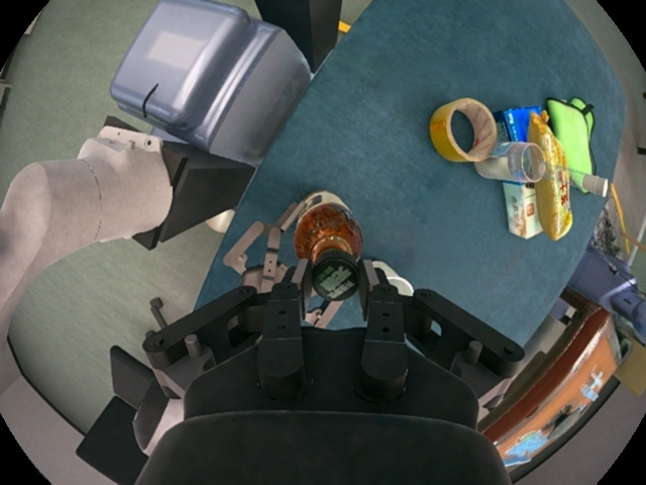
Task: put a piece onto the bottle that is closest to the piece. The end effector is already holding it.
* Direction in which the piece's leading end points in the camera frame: [0.06, -0.29, 0.95]
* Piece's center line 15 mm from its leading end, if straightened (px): [336, 279]
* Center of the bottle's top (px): [332, 262]
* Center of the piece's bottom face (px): [335, 270]
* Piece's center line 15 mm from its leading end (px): [335, 280]
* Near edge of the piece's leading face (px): [332, 248]
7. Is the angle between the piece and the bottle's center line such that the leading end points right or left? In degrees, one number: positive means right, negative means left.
4
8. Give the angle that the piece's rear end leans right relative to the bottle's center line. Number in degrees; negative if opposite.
-4
